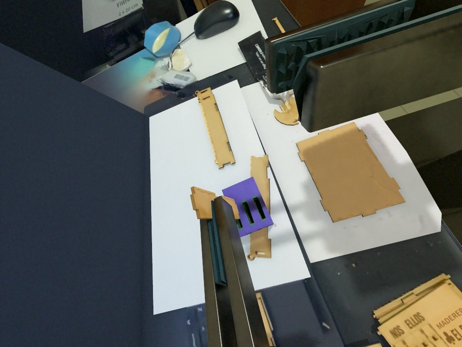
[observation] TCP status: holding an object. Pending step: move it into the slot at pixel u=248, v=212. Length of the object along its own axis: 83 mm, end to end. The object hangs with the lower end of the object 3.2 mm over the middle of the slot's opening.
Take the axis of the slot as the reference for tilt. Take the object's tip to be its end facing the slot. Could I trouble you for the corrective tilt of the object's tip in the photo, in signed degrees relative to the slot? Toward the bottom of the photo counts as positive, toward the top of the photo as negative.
+2°
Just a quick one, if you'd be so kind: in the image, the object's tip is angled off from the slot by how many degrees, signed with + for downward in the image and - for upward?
-2°
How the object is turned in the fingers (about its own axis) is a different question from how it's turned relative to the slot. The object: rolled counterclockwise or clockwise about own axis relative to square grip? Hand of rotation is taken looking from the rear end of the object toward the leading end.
clockwise
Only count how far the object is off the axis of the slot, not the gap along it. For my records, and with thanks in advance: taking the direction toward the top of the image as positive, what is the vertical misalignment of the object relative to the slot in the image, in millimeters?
+3.2 mm
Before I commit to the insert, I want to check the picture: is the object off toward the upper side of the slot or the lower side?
It's off toward the upper side in the picture.
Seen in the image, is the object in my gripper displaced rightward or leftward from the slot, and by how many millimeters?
Leftward, 11.9 mm
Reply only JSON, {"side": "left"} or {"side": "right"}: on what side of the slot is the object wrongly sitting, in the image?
{"side": "left"}
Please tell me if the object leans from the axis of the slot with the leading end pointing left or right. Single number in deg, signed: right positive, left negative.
7
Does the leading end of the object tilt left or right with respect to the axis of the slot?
right
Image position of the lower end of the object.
(236, 209)
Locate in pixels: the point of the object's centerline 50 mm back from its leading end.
(216, 205)
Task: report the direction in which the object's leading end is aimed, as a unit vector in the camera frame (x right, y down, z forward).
[0.35, 0.24, 0.90]
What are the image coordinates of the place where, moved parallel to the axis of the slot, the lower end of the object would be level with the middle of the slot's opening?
(237, 209)
